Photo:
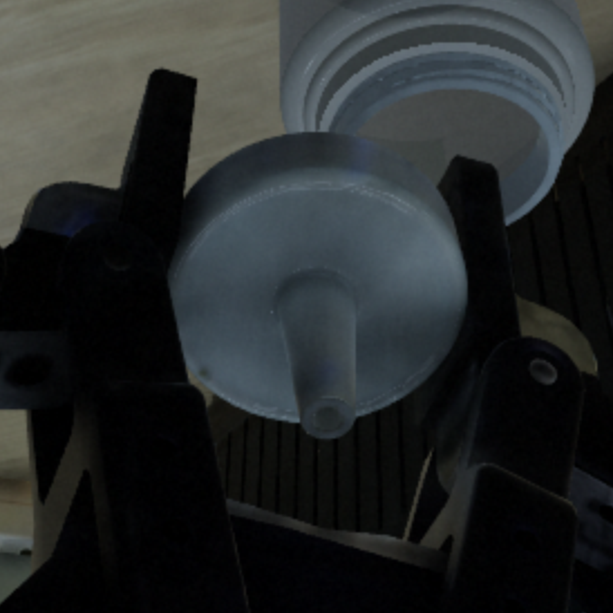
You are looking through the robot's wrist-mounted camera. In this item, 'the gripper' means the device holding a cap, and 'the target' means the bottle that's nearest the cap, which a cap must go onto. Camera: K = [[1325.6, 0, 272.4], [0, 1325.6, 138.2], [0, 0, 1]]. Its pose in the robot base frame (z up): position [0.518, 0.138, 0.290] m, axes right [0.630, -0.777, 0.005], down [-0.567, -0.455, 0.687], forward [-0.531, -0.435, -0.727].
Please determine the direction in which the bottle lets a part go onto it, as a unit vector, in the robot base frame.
[0.00, 0.00, -1.00]
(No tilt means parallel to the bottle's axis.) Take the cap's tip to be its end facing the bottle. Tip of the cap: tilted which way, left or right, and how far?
3° to the left
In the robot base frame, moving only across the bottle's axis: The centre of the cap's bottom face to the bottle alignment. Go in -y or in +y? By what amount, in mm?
-y, 16.3 mm
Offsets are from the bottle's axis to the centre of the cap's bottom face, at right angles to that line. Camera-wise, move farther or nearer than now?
Farther
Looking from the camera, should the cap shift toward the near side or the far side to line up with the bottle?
Far side
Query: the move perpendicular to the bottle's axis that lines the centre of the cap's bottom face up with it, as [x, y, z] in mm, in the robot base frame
[12.1, -16.3, 0.0]
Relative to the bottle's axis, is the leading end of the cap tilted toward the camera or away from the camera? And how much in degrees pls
away, 16°
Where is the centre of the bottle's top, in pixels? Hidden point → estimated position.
x=446, y=166
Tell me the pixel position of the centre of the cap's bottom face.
x=311, y=261
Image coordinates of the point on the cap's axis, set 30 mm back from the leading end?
x=326, y=399
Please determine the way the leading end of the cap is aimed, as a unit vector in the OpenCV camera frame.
[-0.03, -0.45, 0.89]
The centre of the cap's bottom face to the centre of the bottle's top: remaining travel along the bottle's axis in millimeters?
19.2 mm
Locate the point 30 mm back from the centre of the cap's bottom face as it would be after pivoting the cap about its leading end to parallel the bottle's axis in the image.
x=318, y=450
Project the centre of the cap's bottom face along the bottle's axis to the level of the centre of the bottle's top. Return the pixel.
x=308, y=162
